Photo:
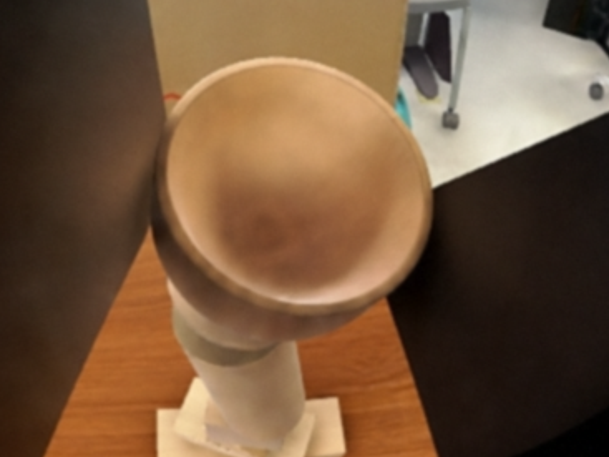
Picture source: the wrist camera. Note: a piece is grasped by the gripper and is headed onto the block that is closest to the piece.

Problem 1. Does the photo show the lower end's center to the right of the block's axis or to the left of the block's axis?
right
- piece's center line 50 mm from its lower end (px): (292, 191)
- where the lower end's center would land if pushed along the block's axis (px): (245, 286)
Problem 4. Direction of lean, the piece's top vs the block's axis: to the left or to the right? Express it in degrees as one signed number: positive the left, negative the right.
-9
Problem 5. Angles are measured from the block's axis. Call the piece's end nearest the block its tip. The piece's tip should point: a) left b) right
b
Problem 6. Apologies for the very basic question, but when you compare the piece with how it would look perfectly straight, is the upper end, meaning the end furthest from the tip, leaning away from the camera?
No
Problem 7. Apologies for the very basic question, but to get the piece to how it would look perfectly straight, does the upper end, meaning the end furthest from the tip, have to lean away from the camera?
Yes
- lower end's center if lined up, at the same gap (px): (229, 298)
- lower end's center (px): (245, 272)
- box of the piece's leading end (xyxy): [166, 200, 320, 350]
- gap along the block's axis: 7.4 mm
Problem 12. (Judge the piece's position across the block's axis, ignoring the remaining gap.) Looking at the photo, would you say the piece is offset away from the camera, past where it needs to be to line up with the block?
Yes
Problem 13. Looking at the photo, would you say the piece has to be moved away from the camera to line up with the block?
No
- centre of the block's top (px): (230, 312)
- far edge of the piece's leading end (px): (244, 199)
